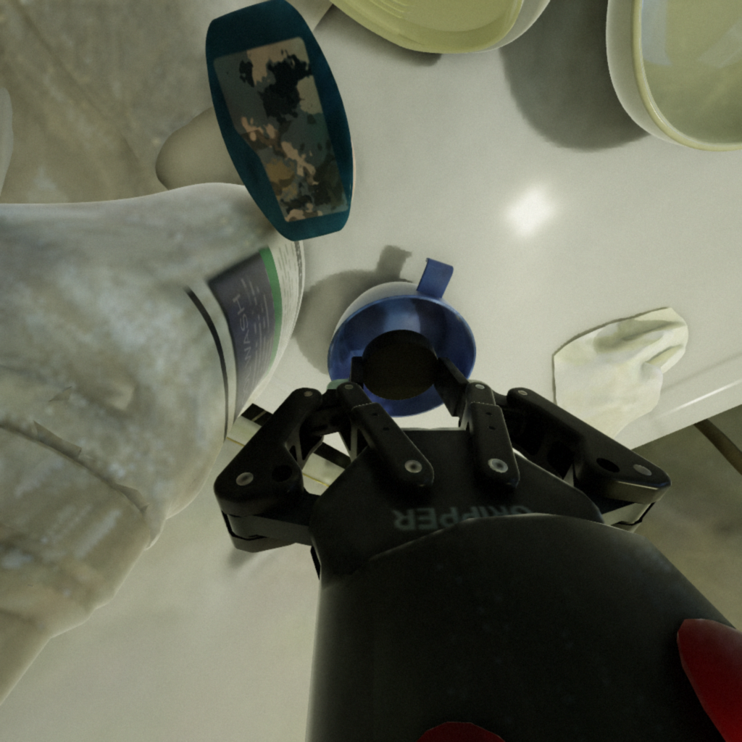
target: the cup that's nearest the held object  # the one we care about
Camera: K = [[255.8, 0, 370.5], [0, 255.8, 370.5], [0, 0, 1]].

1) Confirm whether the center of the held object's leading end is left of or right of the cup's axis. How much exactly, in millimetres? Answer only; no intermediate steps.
Left, 1.2 mm
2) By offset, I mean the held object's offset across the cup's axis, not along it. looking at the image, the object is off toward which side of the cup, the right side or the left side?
the left side
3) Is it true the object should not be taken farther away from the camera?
No
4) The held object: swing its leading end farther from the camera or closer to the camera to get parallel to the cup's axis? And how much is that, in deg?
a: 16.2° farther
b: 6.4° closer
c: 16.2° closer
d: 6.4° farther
d
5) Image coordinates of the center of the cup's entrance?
[400, 366]
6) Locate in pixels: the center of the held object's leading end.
[397, 360]
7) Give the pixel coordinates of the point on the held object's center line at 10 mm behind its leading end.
[399, 370]
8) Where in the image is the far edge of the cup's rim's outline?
[409, 415]
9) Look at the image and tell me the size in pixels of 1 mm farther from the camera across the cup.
1.1
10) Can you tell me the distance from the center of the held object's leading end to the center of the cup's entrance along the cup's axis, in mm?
7.2 mm
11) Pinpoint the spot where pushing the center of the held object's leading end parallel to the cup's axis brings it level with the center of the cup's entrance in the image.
[397, 354]
